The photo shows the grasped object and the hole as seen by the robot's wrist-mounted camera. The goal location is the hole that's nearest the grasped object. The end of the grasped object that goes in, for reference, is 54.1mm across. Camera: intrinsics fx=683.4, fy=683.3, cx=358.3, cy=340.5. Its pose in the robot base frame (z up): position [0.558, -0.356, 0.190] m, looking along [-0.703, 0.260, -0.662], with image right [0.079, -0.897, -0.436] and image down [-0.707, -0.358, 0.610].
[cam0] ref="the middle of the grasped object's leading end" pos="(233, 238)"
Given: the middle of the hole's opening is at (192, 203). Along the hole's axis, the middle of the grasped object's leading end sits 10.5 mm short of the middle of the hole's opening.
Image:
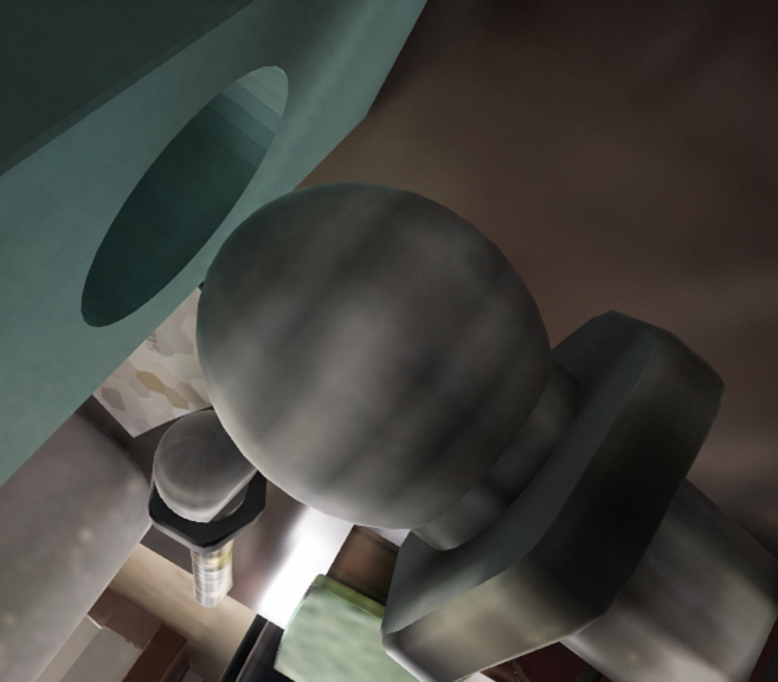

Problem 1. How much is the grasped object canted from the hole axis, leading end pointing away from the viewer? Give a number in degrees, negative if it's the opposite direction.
1
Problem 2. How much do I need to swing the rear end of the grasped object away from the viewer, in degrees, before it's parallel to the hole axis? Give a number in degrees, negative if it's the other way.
1
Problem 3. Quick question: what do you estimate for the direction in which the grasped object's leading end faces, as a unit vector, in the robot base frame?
[0.41, 0.91, -0.03]
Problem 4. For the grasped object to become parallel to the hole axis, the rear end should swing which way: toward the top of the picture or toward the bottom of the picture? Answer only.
up
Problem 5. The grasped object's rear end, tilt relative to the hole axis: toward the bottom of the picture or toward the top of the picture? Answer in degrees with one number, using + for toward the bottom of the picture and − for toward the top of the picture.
2
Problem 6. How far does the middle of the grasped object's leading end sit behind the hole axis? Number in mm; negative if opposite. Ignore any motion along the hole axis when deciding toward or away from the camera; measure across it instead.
-5.5
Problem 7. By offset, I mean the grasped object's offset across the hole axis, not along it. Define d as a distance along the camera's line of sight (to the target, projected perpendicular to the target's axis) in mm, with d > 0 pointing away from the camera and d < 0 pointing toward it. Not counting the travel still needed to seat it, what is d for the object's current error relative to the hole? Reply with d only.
-5.5
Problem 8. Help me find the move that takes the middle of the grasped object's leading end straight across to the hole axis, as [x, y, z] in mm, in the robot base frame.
[-3.4, 1.4, -4.1]
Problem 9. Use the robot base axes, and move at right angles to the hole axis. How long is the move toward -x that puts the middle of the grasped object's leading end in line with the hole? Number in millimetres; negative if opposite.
3.4
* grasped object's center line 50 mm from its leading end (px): (459, 425)
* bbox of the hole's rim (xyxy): [80, 66, 287, 327]
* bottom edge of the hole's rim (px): (98, 327)
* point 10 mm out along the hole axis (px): (237, 237)
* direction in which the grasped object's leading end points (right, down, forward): [-0.77, -0.64, -0.03]
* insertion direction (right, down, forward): [-0.79, -0.61, -0.04]
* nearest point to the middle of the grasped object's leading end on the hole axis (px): (240, 239)
